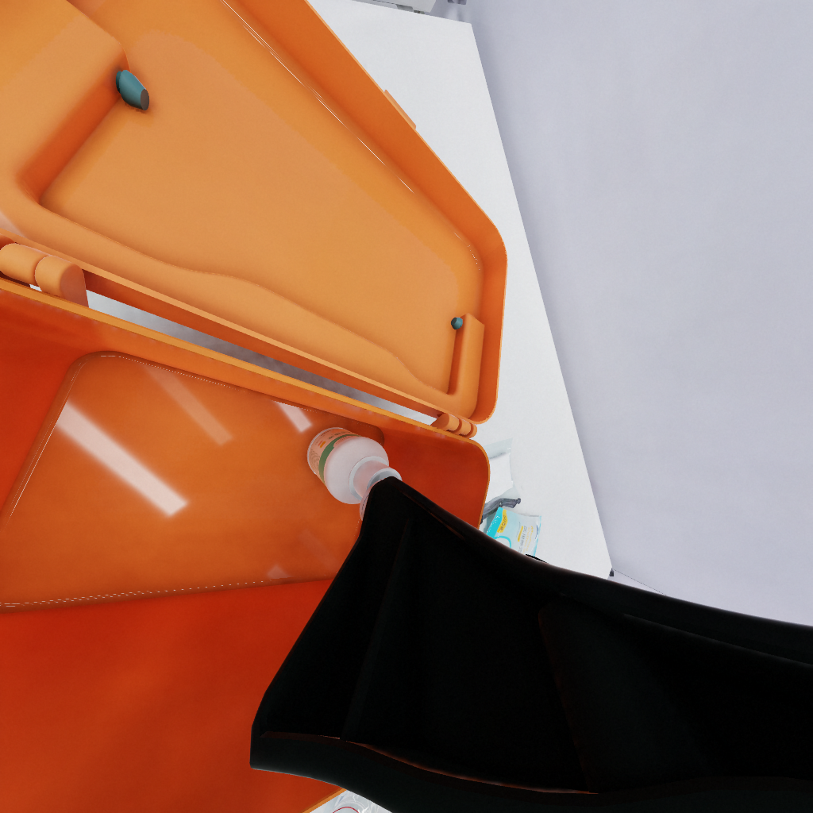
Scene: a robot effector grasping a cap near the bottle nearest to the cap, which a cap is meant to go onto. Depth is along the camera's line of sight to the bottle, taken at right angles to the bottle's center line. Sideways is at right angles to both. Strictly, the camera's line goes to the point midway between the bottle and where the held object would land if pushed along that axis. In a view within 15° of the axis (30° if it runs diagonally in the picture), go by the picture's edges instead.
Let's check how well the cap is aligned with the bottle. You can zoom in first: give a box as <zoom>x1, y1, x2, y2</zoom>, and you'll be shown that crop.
<zoom>330, 430, 440, 540</zoom>
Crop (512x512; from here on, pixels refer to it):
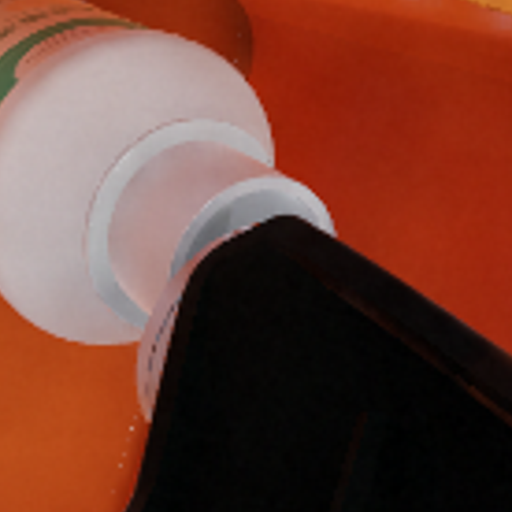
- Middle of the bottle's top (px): [256, 272]
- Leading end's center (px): [254, 340]
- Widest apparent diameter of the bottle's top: 204 px
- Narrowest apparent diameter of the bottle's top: 157 px
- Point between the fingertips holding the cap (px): [421, 310]
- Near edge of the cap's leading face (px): [170, 279]
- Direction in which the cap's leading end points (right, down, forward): [-0.51, -0.12, 0.85]
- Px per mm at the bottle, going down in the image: 8.9
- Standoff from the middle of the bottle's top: 5 mm
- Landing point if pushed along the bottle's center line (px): [232, 323]
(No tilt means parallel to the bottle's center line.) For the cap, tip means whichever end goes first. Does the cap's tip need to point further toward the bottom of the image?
Yes
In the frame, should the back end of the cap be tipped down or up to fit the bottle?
up
